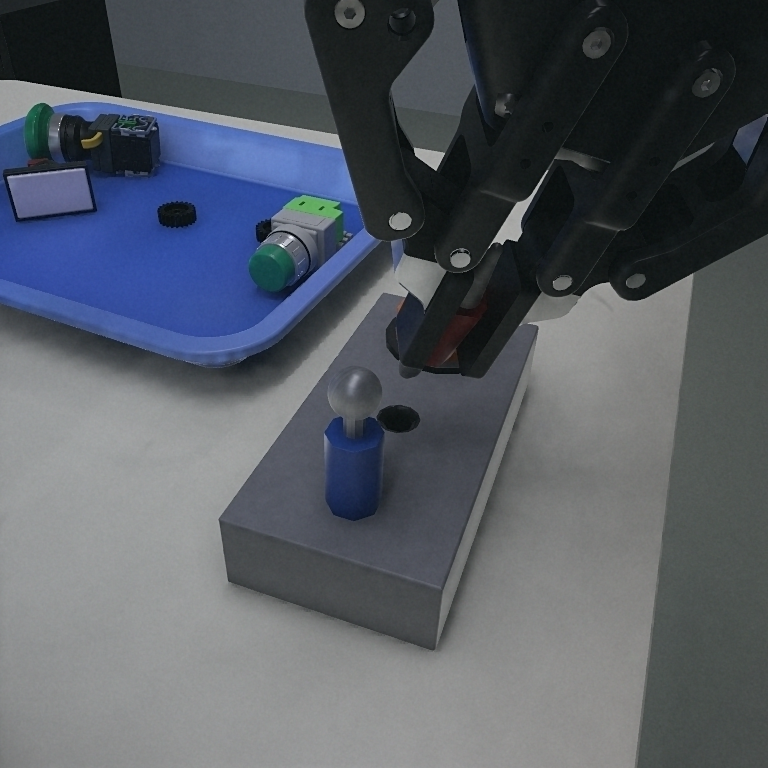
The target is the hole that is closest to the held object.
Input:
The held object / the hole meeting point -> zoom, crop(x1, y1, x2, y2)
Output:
crop(370, 350, 470, 450)
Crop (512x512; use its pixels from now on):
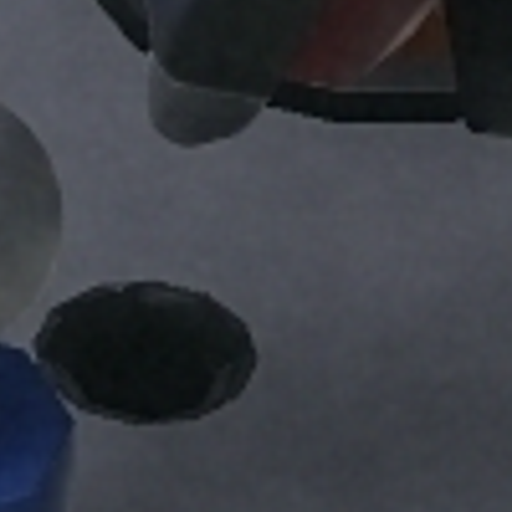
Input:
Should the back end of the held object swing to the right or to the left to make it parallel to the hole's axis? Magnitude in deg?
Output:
19° left
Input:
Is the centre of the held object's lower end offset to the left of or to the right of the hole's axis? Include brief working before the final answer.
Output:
Leading end at x=180, y=115, hole at x=145, y=351
Gap along the axis ≈ 19.3 mm
Pushed straight in, it lands at x=166, y=341
Its miss has a component of 20.8 px to the right
Scale that way ≈ 14.64 px/mm
Offset = 20.8 / 14.64 = 1.4 mm
Answer: right
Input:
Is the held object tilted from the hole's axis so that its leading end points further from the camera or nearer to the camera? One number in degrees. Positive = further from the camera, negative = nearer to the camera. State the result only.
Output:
21
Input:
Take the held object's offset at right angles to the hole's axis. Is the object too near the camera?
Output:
No
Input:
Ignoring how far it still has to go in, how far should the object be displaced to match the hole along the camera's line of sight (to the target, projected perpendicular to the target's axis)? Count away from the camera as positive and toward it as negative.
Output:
-1.1 mm
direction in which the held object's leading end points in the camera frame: [-0.34, 0.48, 0.81]
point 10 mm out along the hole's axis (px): x=151, y=236
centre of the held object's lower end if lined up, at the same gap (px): x=158, y=124
